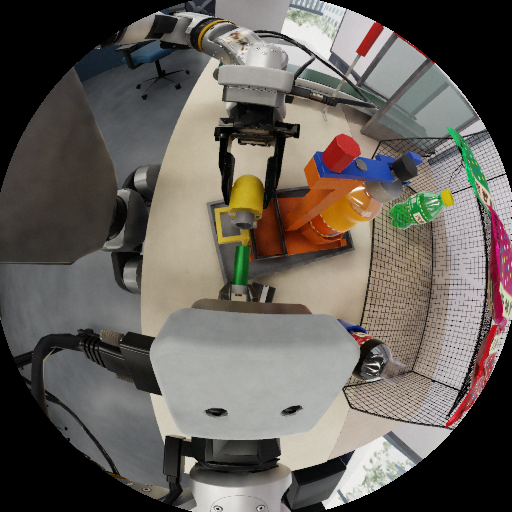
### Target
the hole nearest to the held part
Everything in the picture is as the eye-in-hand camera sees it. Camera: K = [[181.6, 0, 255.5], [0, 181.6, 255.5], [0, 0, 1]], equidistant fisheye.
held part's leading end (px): (243,247)
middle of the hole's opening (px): (243,226)
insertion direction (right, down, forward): [0.09, -0.97, 0.21]
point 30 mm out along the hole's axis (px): (240,255)
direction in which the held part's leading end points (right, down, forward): [0.09, -0.97, 0.21]
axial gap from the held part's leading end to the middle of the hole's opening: 2.23 cm
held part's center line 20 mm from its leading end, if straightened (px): (241,268)
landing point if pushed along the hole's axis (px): (245,225)
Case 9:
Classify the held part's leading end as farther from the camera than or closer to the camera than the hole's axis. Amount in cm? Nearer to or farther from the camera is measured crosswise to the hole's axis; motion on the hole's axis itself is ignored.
Hard to tell from this view: probably between 1.10 cm closer and 0.10 cm farther. A closer look or another angle would help.
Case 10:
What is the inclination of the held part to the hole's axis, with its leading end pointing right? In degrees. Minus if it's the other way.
0
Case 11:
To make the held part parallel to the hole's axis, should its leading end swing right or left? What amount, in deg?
0°
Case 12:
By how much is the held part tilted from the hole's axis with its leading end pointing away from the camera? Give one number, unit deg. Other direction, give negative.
0
